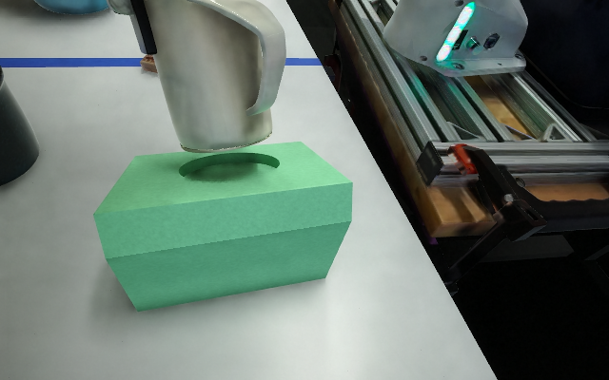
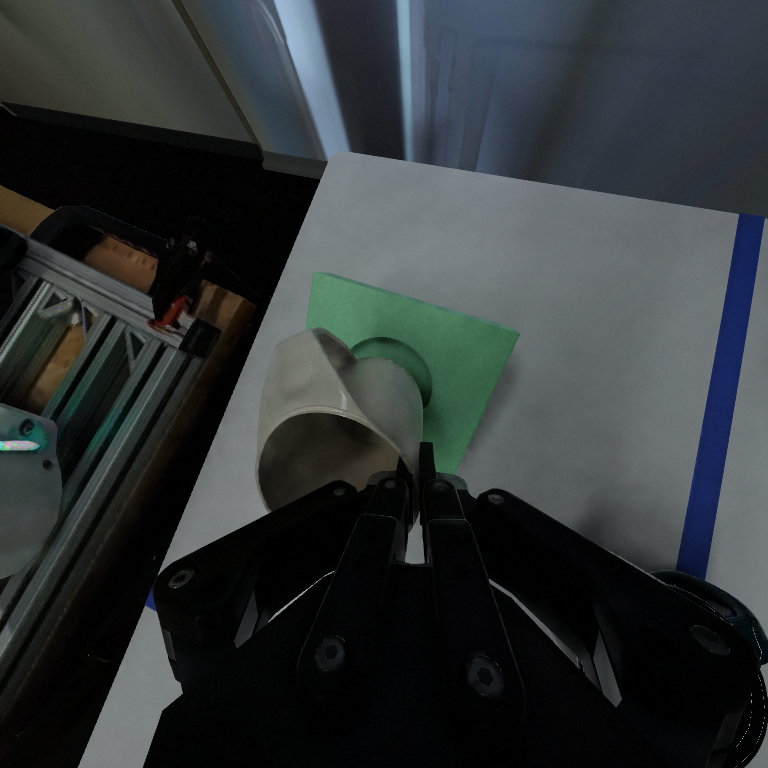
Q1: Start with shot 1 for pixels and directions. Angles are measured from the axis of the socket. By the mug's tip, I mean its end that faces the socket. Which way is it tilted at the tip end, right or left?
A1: right
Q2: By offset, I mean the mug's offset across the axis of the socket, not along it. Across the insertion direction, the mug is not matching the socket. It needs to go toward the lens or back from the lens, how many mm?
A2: Toward the lens, 7.7 mm.
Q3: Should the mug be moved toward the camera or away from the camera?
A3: toward the camera
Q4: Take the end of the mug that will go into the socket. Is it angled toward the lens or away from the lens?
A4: Away from the lens
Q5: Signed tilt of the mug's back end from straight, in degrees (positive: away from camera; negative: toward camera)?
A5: -2°
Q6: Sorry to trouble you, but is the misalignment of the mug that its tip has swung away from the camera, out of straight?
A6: Yes
